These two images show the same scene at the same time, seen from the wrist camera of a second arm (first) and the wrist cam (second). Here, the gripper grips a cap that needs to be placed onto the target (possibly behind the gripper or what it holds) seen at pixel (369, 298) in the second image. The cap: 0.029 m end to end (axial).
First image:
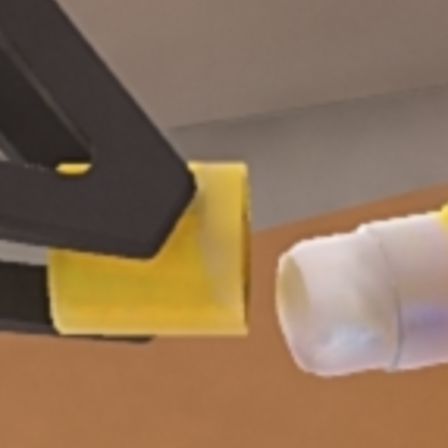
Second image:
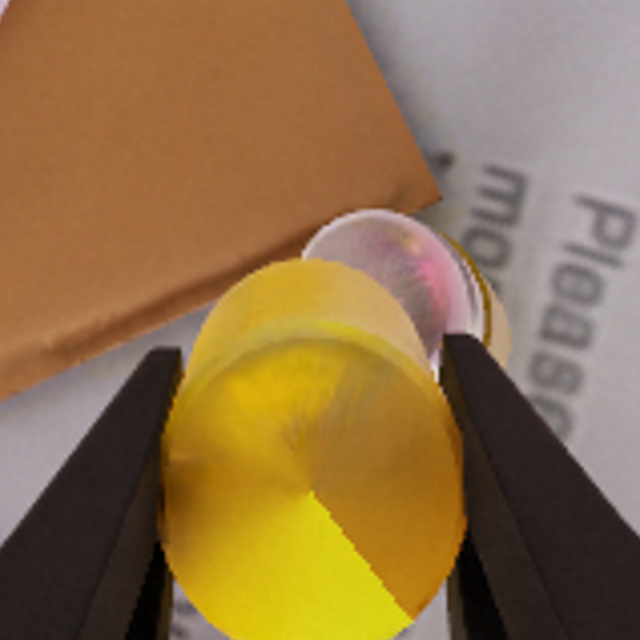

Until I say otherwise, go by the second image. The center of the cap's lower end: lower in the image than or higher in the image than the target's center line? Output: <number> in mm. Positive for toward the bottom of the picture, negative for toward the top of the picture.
9
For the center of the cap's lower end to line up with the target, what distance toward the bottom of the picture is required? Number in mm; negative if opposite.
-9
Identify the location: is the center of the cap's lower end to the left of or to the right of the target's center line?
Left
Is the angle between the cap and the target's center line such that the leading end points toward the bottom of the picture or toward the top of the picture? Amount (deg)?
Up, 16.1 degrees
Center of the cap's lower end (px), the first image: x=245, y=249
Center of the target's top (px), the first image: x=286, y=313
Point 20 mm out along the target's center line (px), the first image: x=161, y=336
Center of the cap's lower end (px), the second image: x=308, y=384
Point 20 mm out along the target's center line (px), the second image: x=337, y=282
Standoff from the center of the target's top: 5 mm
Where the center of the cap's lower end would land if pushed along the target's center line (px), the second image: x=317, y=384
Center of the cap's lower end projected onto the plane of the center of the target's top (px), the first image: x=277, y=243
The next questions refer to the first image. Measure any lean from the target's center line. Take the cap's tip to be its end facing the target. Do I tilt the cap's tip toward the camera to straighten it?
No.
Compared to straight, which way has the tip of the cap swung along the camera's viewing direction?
Toward the camera
